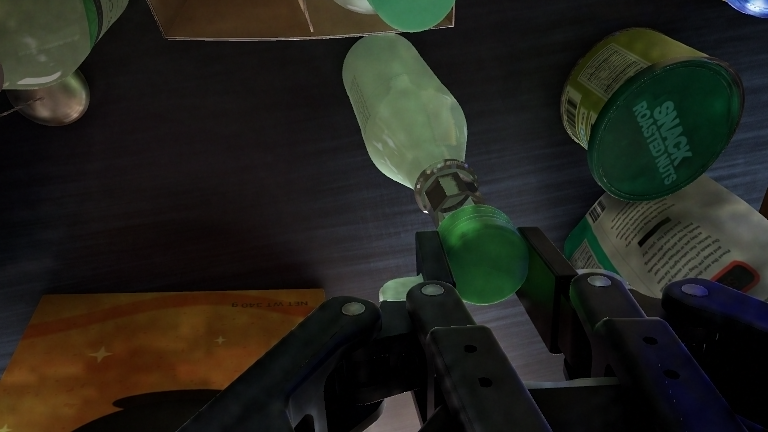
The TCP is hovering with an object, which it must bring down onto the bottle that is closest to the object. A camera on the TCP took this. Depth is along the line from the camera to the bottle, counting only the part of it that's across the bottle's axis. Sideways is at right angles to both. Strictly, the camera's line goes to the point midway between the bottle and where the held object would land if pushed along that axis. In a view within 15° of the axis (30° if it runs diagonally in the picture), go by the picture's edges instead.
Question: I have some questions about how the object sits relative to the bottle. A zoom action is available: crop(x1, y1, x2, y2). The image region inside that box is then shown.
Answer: crop(360, 110, 590, 340)
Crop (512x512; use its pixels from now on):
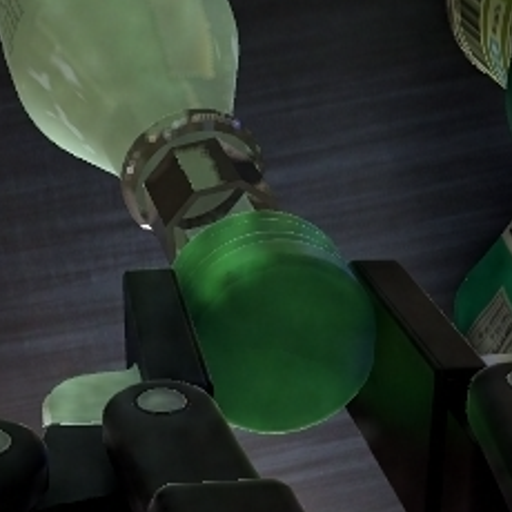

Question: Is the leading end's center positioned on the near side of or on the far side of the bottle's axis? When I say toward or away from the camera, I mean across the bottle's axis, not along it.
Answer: Near side

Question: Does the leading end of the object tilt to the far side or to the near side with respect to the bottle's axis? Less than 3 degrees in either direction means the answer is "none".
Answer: Far side

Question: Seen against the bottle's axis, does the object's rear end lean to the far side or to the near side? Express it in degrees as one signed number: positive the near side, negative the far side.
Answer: +15

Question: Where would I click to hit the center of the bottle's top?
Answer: (223, 232)

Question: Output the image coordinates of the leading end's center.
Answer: (252, 293)

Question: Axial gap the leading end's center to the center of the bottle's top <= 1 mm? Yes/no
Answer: No

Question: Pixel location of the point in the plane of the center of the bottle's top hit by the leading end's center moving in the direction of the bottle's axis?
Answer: (191, 181)

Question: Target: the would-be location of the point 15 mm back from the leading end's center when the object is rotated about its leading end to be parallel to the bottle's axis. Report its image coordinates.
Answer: (289, 360)
